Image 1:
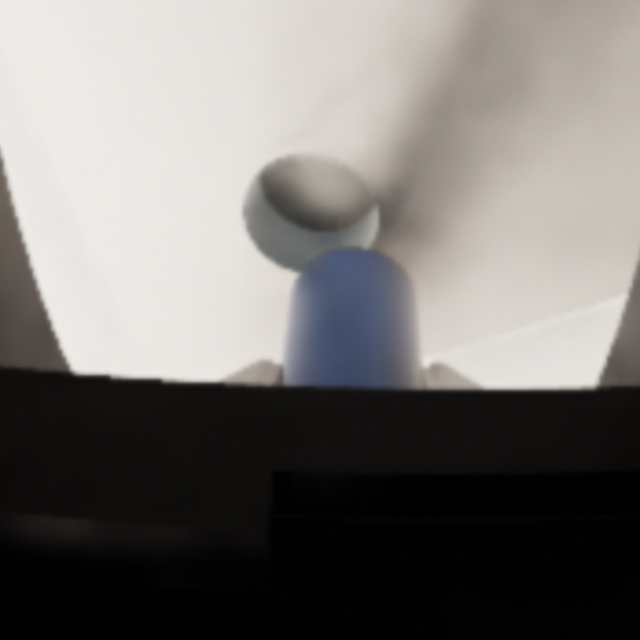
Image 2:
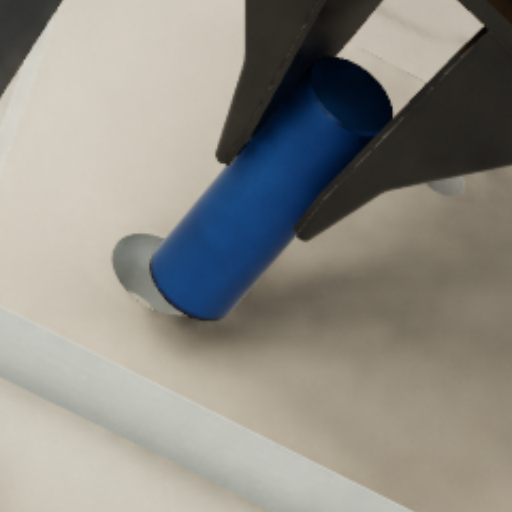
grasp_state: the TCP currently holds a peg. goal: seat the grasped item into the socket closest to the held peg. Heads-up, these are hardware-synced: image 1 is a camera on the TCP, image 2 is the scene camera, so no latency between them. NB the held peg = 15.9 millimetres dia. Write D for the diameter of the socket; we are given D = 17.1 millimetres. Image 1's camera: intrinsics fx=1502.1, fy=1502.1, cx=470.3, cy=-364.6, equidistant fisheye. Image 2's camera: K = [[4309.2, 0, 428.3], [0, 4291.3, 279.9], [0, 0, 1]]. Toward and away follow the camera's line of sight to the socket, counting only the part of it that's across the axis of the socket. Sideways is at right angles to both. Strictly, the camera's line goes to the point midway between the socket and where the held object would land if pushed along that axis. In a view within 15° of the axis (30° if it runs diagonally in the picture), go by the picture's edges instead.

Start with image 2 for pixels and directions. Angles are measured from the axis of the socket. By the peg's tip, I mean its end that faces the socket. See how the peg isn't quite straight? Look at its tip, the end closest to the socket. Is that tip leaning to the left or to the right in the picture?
Left

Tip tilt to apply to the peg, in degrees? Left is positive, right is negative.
-3.8°

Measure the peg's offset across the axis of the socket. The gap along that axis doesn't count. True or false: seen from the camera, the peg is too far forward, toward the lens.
True

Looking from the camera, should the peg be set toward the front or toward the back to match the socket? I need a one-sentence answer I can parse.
It should be set toward the back.

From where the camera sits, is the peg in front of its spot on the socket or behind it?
in front

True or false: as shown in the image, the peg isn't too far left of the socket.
True

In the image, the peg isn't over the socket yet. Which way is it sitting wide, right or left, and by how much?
Right, 5.1 mm

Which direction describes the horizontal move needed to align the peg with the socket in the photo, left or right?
Left
